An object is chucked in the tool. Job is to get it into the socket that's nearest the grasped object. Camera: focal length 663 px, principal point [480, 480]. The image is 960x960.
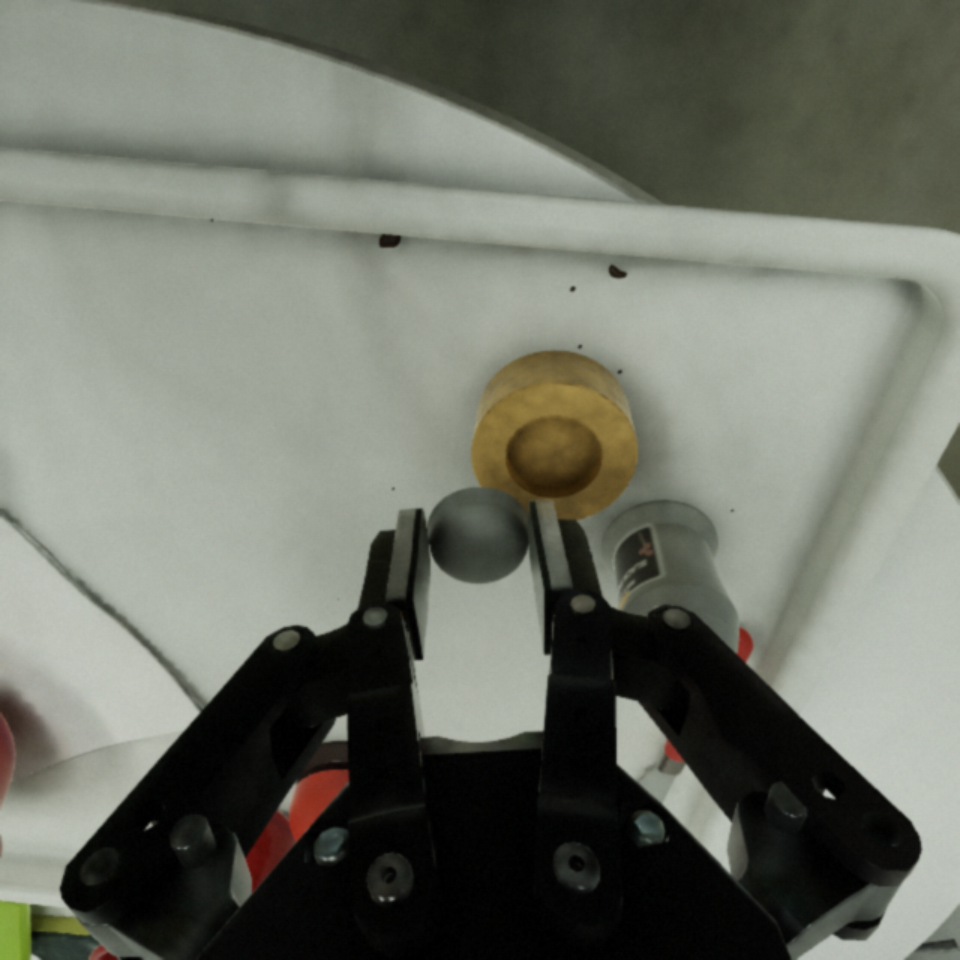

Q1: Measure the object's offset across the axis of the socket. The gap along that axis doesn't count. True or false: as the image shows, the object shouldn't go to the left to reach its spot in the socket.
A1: True
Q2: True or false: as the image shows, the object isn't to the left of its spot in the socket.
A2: False
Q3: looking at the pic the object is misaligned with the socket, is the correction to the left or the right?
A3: to the right
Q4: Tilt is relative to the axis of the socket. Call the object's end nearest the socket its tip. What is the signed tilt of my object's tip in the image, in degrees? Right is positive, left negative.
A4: -6°
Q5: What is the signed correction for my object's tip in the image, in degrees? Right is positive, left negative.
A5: 6°
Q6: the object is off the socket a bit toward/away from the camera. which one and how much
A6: away, 7.3 mm
